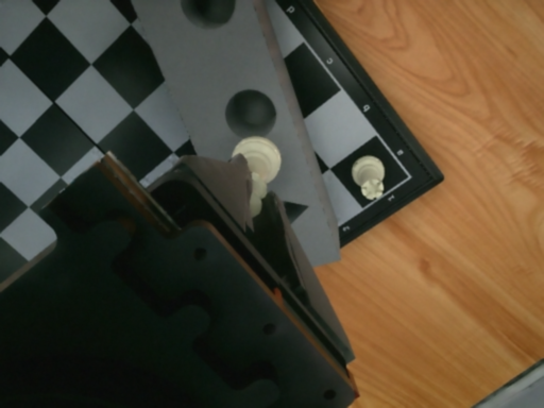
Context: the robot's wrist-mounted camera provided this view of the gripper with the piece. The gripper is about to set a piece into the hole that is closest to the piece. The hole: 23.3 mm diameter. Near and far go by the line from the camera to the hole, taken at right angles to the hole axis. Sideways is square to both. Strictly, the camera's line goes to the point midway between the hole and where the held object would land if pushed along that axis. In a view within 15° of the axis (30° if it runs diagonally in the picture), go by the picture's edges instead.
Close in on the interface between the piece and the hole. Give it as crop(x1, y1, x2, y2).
crop(220, 60, 360, 200)
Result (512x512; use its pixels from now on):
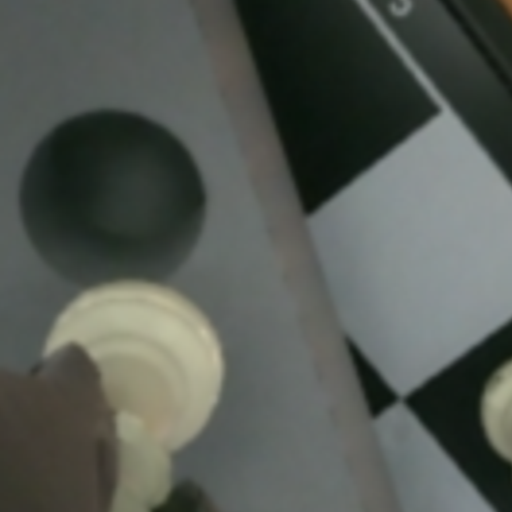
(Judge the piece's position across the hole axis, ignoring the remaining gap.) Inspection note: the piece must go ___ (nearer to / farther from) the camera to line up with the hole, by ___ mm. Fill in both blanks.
Nearer to, 7 mm
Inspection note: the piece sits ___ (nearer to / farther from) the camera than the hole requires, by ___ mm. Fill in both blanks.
Farther from, 7 mm
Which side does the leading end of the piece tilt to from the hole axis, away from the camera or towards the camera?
Towards
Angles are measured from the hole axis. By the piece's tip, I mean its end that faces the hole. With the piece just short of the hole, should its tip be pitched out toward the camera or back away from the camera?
Back away from the camera
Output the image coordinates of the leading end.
[135, 361]
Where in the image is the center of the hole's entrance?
[112, 203]
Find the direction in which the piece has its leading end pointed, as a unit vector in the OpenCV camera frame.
[0.10, -0.50, 0.86]
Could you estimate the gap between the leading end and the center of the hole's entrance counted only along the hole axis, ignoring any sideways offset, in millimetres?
30 mm
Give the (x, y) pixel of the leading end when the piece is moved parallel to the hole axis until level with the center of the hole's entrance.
[160, 280]
